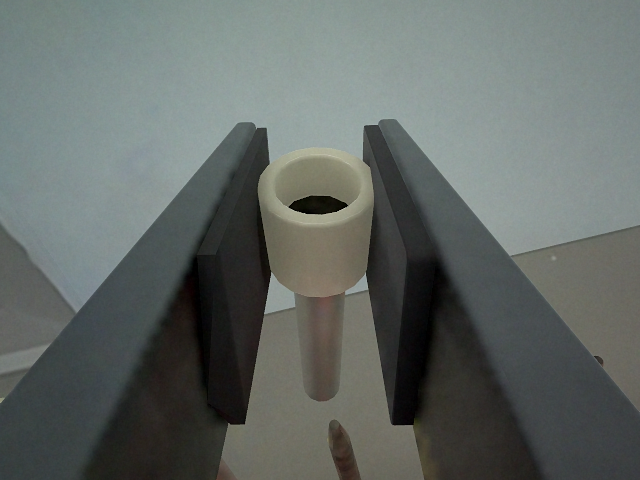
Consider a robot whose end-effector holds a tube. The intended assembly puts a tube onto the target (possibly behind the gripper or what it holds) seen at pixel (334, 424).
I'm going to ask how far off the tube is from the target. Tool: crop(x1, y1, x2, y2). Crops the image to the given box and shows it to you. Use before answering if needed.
crop(240, 310, 410, 480)
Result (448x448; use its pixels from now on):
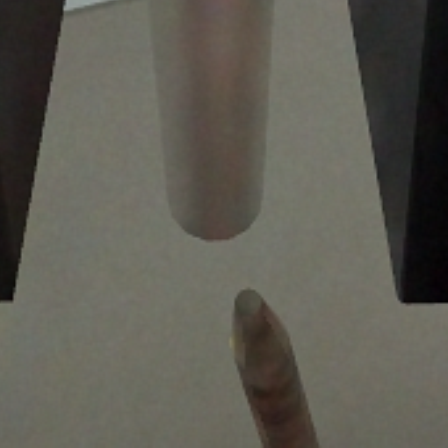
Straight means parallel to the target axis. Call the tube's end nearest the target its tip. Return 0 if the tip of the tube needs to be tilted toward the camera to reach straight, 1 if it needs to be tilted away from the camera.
0
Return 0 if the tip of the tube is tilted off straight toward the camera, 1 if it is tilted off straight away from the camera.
1
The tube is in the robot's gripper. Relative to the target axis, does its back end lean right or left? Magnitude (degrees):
Right, 6 deg
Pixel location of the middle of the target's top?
(247, 302)
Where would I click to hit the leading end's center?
(215, 193)
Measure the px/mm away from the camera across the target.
6.8
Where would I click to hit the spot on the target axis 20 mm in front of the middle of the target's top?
(225, 227)
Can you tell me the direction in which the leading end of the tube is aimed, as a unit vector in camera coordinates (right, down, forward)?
[0.01, 0.67, 0.74]
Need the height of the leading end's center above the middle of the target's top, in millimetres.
28.0 mm
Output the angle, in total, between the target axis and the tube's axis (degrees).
12 deg
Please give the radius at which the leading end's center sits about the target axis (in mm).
0.1 mm
